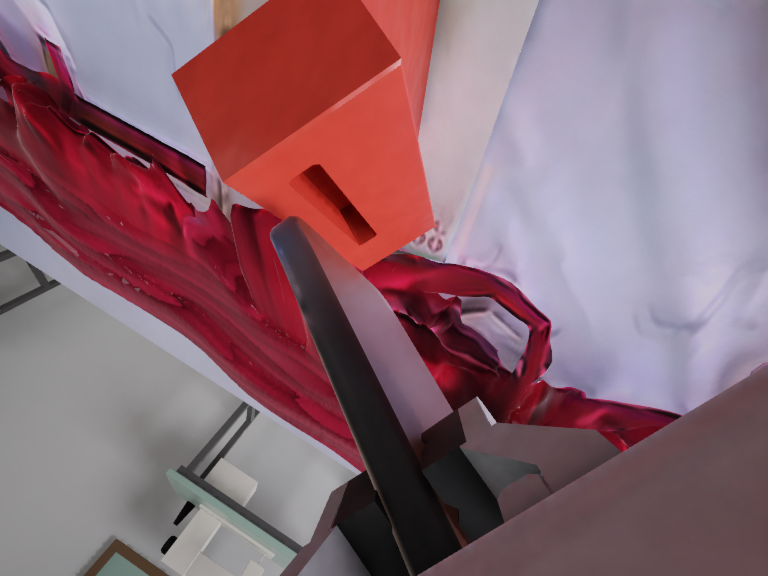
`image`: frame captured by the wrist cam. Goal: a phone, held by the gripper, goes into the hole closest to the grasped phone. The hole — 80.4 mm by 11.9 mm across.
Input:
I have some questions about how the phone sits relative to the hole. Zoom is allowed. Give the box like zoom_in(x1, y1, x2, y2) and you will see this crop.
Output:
zoom_in(110, 90, 470, 450)
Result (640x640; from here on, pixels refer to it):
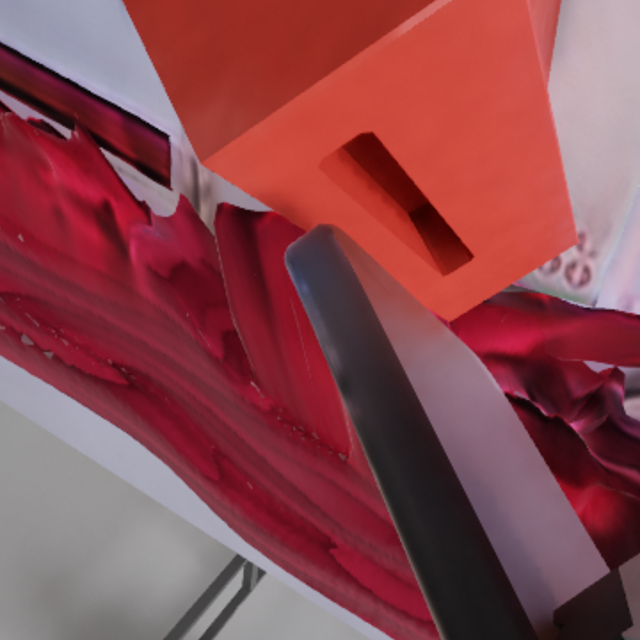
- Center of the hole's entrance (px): (416, 223)
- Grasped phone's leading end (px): (400, 310)
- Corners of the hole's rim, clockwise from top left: (313, 164), (369, 127), (476, 257), (443, 277)
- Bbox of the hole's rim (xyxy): [313, 127, 476, 277]
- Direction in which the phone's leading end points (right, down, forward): [-0.46, -0.73, 0.51]
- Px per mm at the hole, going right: 4.1
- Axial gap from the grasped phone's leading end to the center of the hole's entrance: 18.3 mm
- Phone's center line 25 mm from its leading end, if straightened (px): (451, 405)
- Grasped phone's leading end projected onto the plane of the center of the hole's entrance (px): (365, 245)
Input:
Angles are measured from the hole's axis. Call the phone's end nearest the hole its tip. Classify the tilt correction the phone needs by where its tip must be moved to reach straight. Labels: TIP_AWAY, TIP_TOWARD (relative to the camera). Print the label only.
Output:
TIP_TOWARD
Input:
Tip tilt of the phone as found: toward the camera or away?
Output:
As found, the tip is tilted 18.3° away from the camera.
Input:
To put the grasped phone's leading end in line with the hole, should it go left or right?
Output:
Right
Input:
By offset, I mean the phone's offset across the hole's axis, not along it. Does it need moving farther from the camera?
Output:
Yes.
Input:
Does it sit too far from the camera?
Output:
No.
